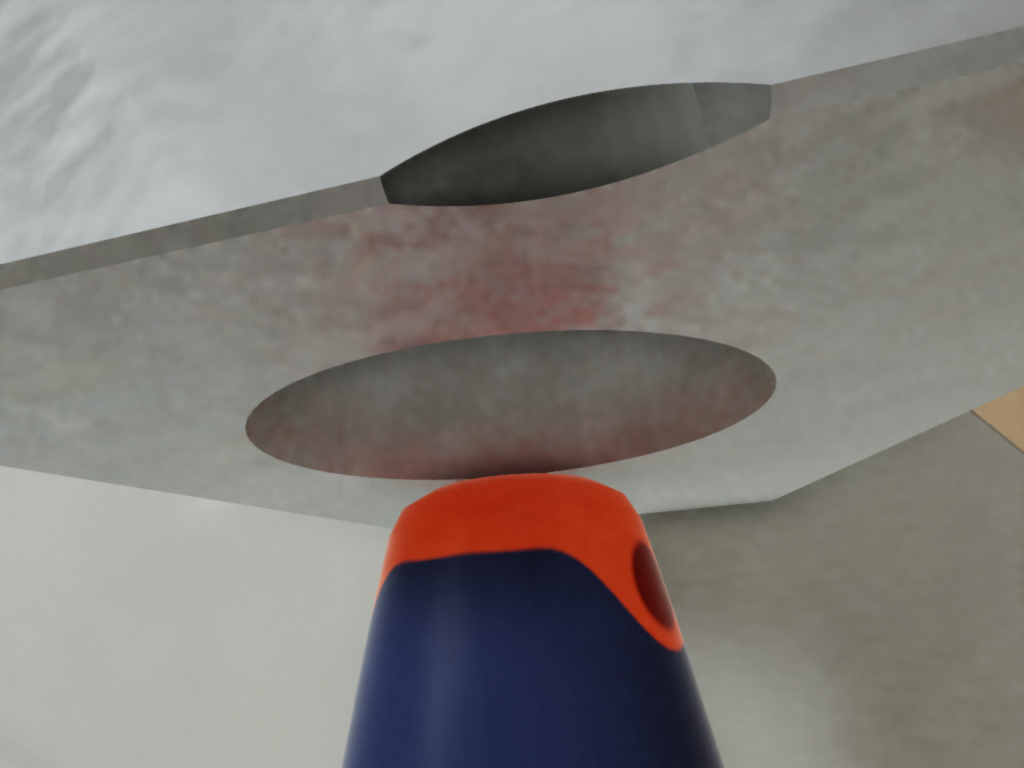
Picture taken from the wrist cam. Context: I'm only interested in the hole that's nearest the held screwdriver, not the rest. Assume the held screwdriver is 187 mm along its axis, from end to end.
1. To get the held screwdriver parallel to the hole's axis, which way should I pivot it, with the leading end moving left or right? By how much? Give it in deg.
left, 1°
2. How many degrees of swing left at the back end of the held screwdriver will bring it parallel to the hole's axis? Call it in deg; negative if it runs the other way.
-1
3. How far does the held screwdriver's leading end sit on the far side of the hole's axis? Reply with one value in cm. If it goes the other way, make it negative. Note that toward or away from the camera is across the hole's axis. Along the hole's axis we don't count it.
1.6
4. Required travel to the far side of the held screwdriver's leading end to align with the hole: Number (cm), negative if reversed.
-1.6
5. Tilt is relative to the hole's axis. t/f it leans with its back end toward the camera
true
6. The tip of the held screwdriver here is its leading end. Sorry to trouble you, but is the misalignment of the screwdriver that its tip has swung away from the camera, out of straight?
Yes
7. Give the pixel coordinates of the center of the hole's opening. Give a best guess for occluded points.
[510, 434]
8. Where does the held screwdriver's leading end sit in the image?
[512, 487]
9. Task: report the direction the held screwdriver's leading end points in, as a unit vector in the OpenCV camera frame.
[-0.06, -0.91, 0.42]
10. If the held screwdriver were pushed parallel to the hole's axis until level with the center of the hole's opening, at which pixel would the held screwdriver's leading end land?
[510, 469]
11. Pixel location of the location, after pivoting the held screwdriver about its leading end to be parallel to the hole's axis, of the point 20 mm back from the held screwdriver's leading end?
[527, 684]
